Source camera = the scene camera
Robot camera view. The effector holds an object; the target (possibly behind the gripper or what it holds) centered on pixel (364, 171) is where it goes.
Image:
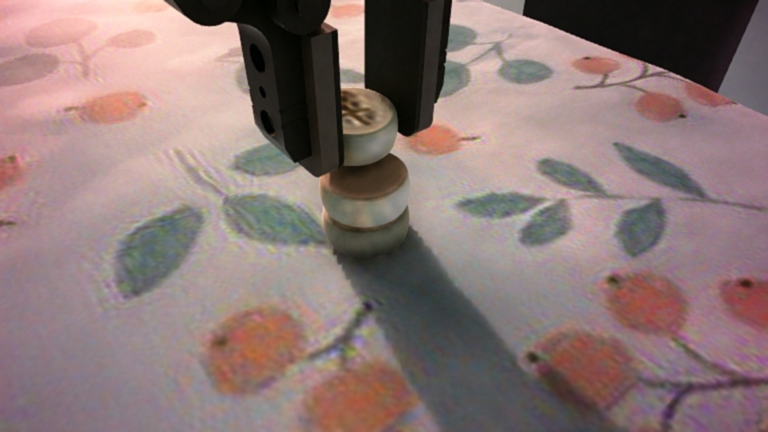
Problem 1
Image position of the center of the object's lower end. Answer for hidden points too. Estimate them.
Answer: (351, 140)

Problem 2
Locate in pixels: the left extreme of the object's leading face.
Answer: (308, 139)

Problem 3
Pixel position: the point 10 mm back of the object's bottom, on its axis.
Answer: (352, 110)

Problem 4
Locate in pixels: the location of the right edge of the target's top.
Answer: (408, 169)

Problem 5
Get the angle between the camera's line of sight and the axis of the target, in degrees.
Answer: 53°

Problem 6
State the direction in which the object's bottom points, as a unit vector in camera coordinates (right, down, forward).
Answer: [-0.06, 0.70, 0.71]

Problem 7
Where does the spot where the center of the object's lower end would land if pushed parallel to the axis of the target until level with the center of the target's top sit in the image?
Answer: (352, 149)

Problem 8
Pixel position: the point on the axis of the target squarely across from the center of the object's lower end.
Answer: (363, 161)

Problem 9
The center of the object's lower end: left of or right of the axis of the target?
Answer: left

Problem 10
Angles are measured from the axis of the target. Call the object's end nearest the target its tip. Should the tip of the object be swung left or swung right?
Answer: It should be swung right.

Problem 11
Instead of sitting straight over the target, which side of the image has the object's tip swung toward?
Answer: Left

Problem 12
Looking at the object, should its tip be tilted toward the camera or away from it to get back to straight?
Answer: toward

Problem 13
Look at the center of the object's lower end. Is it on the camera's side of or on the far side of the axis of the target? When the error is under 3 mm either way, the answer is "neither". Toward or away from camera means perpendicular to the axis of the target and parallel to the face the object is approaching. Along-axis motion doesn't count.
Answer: far side
